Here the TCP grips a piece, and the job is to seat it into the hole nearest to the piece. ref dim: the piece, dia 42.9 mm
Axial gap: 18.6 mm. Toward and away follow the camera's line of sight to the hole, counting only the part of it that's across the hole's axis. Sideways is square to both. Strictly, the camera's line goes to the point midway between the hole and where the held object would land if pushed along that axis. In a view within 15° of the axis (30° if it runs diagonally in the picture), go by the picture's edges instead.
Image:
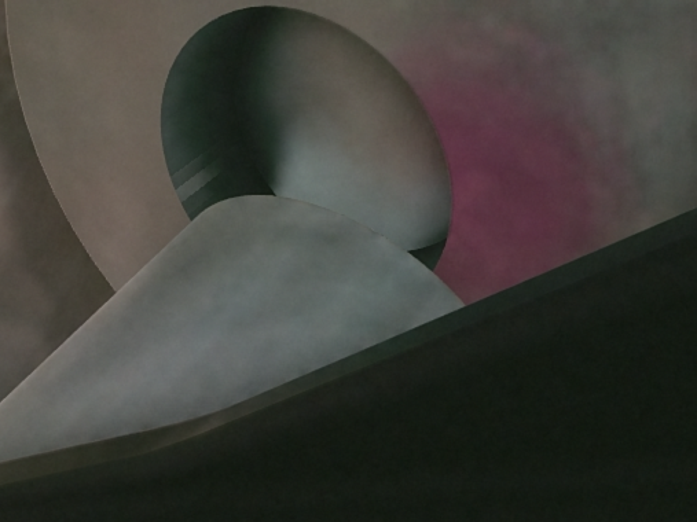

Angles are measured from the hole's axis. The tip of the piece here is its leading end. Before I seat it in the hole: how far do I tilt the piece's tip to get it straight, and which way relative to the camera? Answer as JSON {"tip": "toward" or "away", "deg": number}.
{"tip": "away", "deg": 8}

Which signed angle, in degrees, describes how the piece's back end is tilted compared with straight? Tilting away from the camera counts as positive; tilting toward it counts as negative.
+8°

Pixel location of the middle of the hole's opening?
(292, 179)

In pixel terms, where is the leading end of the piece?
(335, 349)

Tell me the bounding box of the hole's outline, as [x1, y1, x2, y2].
[160, 7, 450, 316]

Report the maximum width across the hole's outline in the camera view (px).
338

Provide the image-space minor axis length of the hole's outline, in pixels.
257

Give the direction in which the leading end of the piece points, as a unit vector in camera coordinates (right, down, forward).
[0.57, -0.65, 0.50]

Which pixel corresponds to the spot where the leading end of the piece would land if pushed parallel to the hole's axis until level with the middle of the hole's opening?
(404, 264)
